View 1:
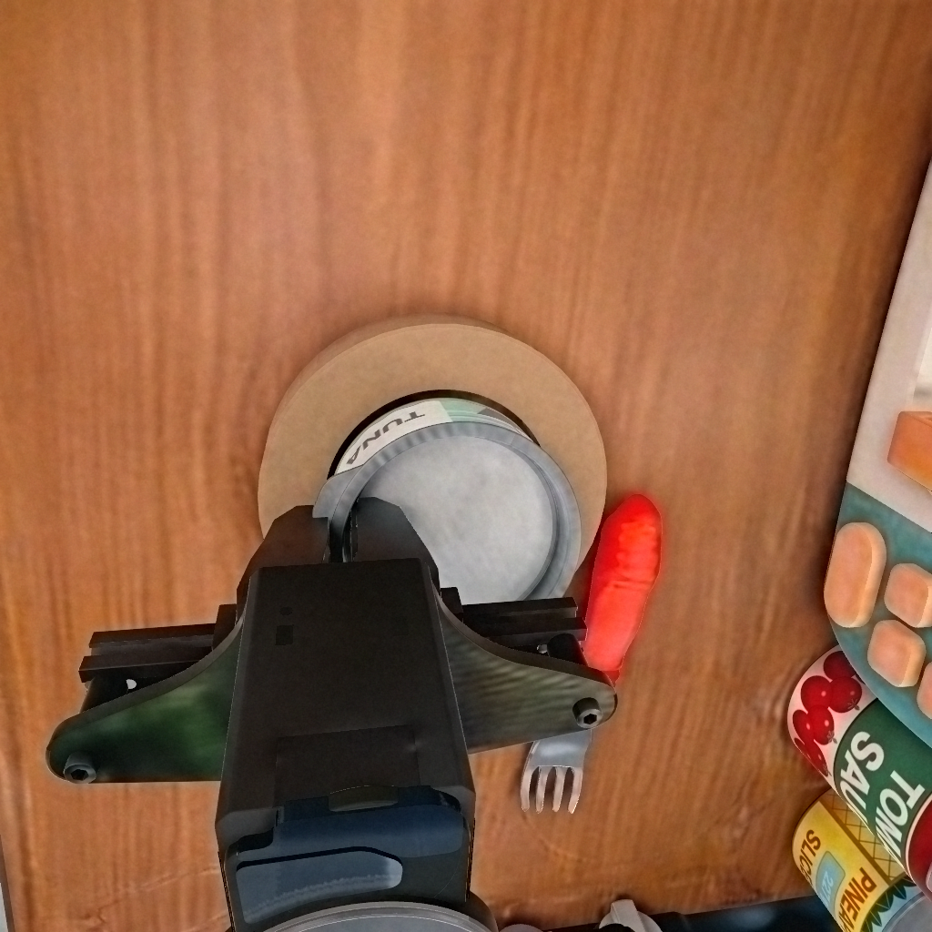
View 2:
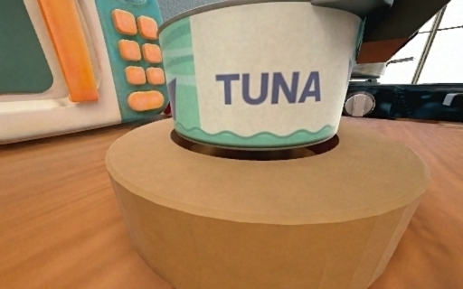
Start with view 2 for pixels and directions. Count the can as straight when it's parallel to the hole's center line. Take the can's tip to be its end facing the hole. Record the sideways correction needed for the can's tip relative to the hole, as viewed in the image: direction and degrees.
Left, 2°
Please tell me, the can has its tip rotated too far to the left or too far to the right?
Too far to the right.
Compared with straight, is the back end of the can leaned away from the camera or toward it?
Toward the camera
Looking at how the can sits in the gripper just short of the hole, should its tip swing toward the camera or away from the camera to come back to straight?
Its tip should swing 2° toward the camera.
